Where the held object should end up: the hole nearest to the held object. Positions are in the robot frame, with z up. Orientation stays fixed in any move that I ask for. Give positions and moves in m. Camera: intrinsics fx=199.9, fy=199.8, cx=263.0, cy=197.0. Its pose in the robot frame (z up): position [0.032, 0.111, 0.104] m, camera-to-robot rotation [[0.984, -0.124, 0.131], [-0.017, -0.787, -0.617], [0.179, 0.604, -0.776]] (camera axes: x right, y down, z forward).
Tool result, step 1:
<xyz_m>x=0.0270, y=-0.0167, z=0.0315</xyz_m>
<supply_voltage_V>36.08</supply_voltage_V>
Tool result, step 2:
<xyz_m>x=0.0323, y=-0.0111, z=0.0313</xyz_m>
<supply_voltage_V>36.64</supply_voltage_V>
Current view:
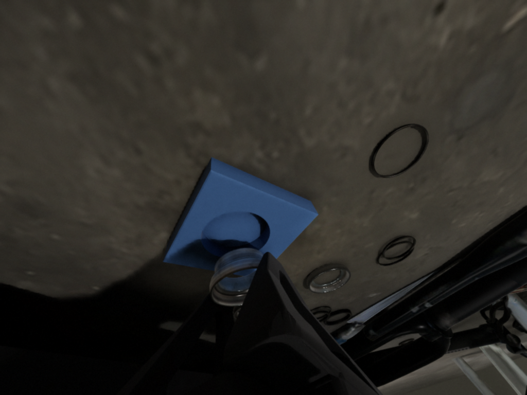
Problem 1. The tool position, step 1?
x=0.0270, y=-0.0167, z=0.0315
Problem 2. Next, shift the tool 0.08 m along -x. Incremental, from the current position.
x=-0.0800, y=0.0000, z=0.0000
